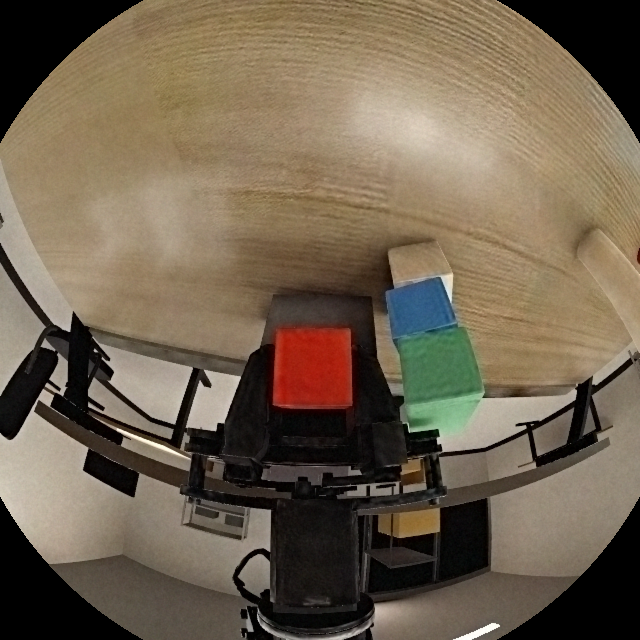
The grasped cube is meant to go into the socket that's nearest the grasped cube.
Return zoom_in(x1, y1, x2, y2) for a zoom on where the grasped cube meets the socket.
zoom_in(210, 280, 390, 460)
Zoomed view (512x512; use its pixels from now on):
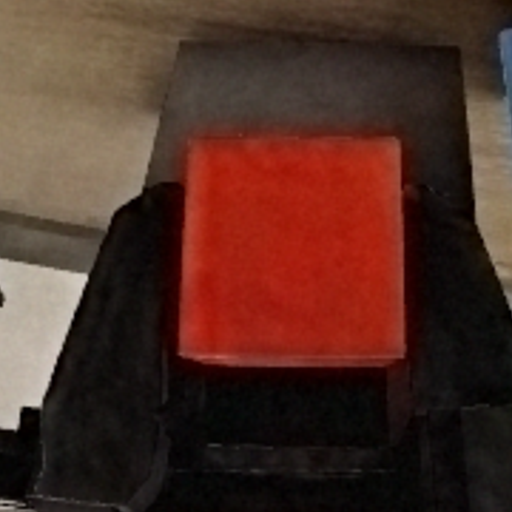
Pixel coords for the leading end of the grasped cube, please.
[295, 278]
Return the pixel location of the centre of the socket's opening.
[254, 300]
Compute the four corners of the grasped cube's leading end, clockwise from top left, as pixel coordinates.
[211, 193], [383, 193], [386, 367], [203, 364]
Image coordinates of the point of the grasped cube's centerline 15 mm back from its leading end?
[290, 263]
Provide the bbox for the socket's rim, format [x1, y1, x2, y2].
[143, 214, 355, 397]
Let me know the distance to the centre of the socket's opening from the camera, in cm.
12.7 cm
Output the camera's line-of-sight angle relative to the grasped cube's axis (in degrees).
9
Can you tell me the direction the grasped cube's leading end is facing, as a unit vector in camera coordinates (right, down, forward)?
[0.02, 0.38, 0.93]
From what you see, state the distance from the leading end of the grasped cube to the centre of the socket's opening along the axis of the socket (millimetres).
7.1
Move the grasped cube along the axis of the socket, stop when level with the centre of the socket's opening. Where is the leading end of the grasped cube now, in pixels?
[297, 297]
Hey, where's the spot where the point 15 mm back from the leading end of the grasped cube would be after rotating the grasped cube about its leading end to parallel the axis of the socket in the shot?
[290, 233]
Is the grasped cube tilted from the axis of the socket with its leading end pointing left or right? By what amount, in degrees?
3 degrees right
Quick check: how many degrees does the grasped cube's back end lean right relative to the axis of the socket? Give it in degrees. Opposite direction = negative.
-3
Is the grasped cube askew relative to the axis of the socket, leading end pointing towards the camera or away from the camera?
away
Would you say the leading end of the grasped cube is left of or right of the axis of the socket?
right
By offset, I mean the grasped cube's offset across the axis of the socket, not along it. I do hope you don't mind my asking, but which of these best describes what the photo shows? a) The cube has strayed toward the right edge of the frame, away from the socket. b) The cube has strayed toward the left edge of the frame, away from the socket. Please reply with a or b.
a
